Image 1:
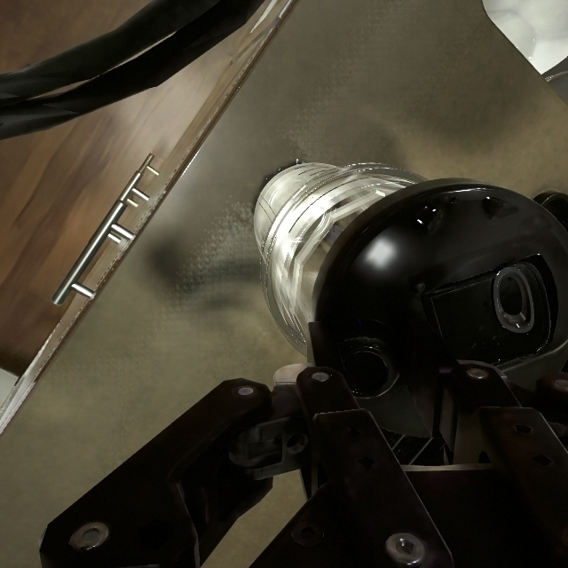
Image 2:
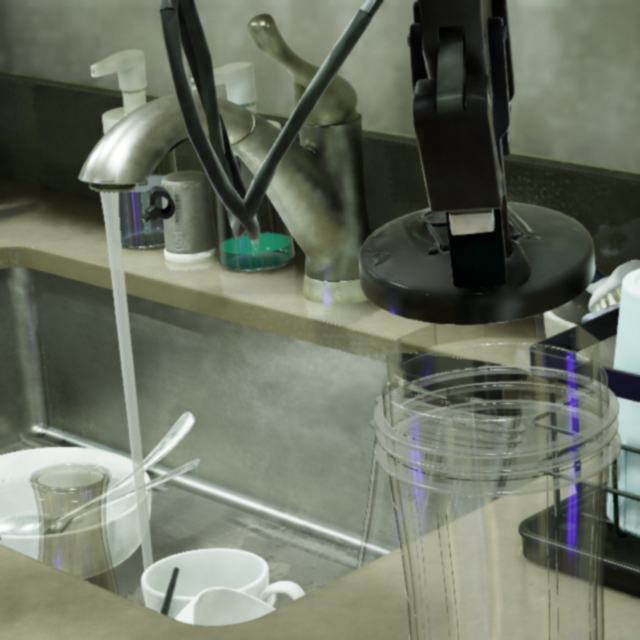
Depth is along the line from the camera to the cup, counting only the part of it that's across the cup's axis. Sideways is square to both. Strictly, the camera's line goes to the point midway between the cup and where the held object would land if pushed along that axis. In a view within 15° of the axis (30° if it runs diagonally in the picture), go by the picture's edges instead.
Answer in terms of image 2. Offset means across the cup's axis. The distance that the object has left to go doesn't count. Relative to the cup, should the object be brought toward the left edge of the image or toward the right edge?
It should be brought toward the right edge.
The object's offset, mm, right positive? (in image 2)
-5.0 mm
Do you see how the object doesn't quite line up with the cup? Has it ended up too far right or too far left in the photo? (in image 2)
It's ended up too far left.
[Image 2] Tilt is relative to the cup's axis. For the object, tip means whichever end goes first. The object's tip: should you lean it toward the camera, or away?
toward
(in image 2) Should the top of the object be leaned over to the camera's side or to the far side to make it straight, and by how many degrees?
To the far side, 7 degrees.
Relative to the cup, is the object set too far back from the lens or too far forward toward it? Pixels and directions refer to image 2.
Too far back from the lens, 5.3 mm.
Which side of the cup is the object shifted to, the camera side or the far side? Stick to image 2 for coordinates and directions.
The far side, 5.3 mm.
